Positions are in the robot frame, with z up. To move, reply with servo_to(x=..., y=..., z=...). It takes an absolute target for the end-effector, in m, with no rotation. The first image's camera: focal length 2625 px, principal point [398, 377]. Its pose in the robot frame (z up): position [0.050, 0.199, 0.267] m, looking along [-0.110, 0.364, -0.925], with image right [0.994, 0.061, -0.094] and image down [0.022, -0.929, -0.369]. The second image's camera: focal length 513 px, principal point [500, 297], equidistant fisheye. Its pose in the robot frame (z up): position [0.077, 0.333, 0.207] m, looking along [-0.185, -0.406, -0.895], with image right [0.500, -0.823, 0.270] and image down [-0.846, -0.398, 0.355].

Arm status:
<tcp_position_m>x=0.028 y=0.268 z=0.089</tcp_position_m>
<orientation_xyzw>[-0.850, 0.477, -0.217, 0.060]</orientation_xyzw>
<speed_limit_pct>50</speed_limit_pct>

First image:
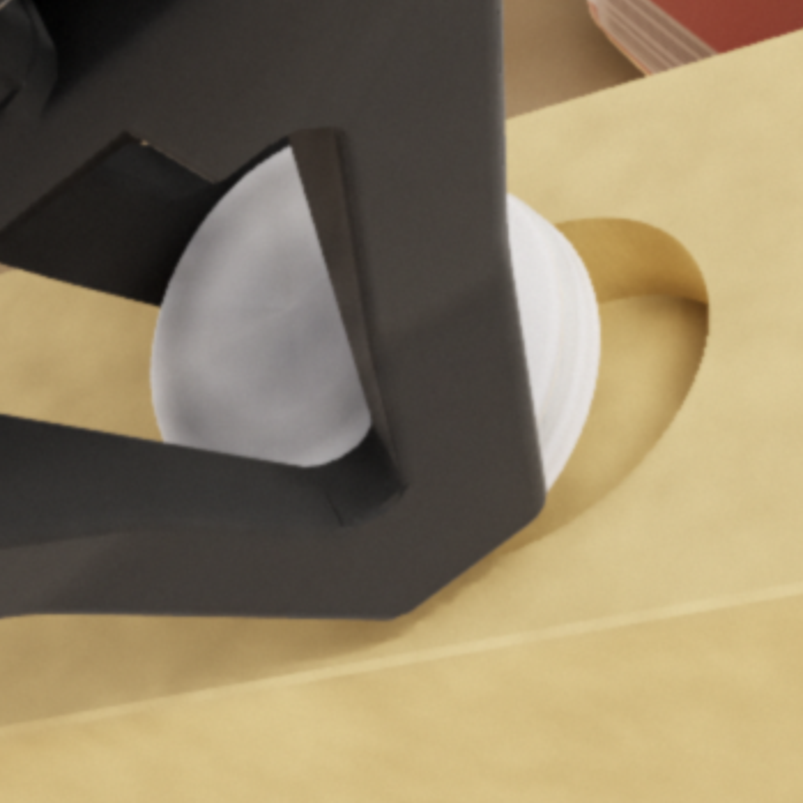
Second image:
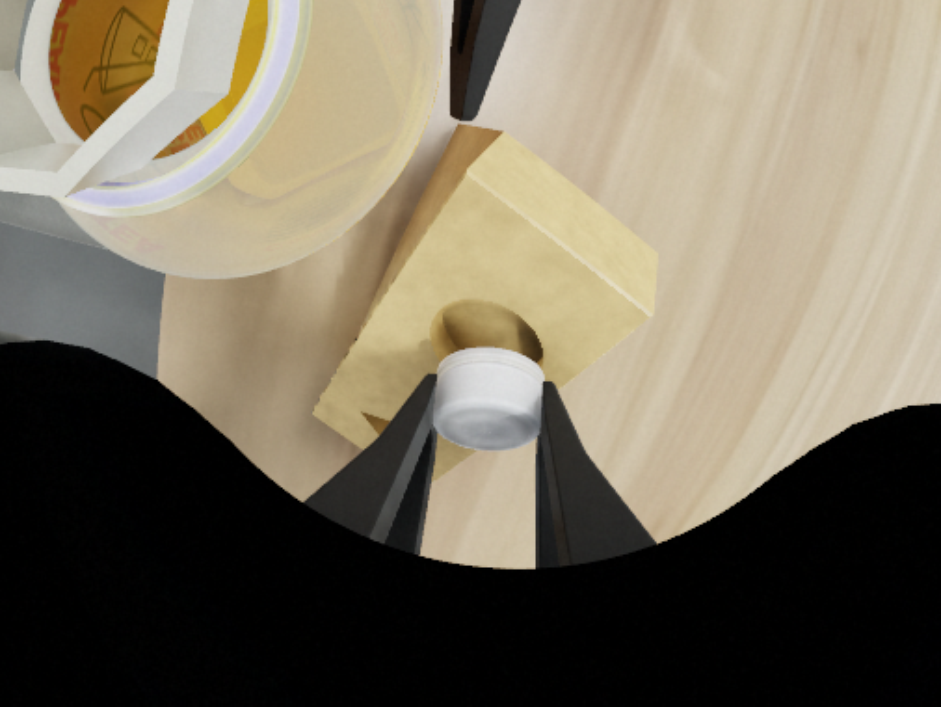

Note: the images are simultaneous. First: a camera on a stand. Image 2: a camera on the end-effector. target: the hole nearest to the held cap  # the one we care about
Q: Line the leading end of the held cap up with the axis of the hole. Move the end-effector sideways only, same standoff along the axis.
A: servo_to(x=0.030, y=0.273, z=0.088)
